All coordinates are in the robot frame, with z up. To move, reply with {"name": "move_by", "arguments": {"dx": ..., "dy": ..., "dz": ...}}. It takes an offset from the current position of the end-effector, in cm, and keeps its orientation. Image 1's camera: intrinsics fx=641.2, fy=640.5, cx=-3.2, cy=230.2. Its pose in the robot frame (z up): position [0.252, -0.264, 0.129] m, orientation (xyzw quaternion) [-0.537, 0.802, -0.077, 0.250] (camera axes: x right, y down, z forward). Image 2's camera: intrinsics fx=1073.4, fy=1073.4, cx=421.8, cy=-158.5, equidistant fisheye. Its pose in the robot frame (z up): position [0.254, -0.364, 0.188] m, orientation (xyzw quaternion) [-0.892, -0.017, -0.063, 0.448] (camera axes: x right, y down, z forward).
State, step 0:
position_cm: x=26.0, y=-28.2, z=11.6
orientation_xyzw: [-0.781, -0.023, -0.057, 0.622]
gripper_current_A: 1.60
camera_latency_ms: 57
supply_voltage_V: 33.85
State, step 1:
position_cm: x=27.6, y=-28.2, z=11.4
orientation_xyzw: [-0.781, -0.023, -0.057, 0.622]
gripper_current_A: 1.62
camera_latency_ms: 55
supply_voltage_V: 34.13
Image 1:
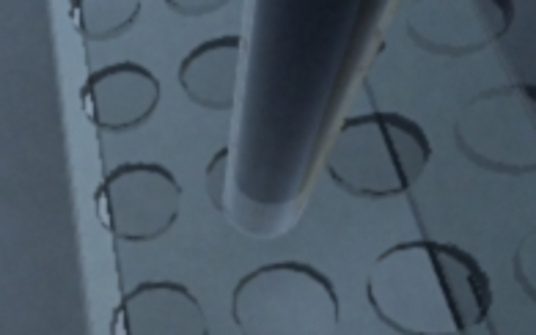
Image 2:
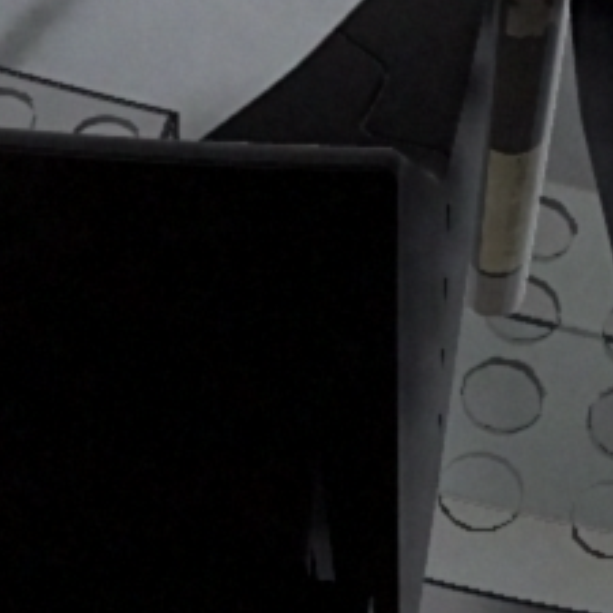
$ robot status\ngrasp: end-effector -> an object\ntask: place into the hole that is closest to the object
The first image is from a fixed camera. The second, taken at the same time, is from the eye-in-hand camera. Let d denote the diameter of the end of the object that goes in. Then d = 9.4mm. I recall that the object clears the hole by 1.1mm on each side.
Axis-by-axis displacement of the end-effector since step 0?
x=1.6, y=0.0, z=-0.2
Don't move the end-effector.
{"name": "move_by", "arguments": {"dx": 0.0, "dy": 0.0, "dz": 0.0}}
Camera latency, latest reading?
55 ms
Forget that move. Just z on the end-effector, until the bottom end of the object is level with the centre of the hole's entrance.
{"name": "move_by", "arguments": {"dx": 0.0, "dy": 0.0, "dz": -0.2}}
